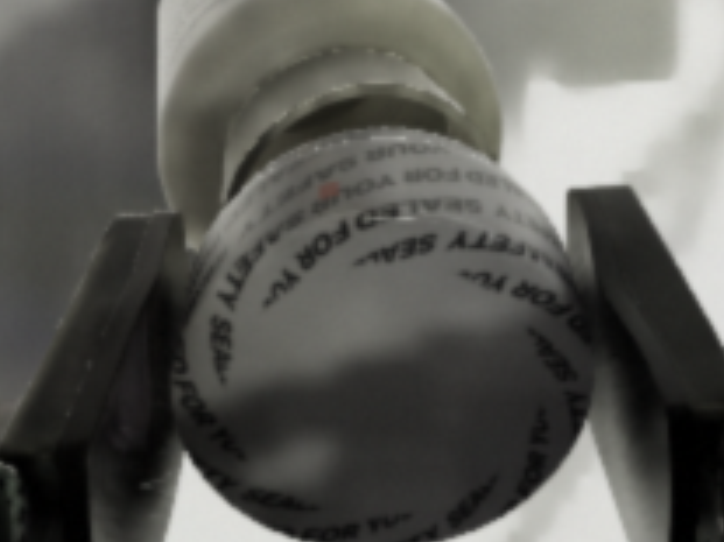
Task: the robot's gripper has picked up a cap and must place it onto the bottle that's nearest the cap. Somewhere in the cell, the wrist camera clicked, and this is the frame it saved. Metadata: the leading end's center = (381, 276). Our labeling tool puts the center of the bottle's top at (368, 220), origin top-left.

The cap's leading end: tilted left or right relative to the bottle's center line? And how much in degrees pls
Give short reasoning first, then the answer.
Leading end at (381, 276)
10 mm back along its center line: (383, 340)
If it were straight, that would be at (402, 329)
The difference has a component of 21.8 px left
At about 10.25 px/mm, that's 21.8 / 10.25 = 2.1 mm
Its back end leans asin(2.1 / 10) = 12° that way, so its leading end points right
=> 12° right
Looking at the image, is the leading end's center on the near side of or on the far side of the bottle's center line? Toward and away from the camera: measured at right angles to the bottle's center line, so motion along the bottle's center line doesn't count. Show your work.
Leading end at (381, 276), bottle at (368, 220)
Gap along the axis ≈ 7.3 mm
Pushed straight on, it lands at (368, 243)
Its miss has a component of 21.4 px to the far side
Scale that way ≈ 7.73 px/mm
Offset = 21.4 / 7.73 = 2.8 mm
=> Far side
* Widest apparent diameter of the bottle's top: 293 px
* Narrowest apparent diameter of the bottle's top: 255 px
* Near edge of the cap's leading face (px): (322, 135)
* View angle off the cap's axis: 37°
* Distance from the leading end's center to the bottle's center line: 2.9 mm
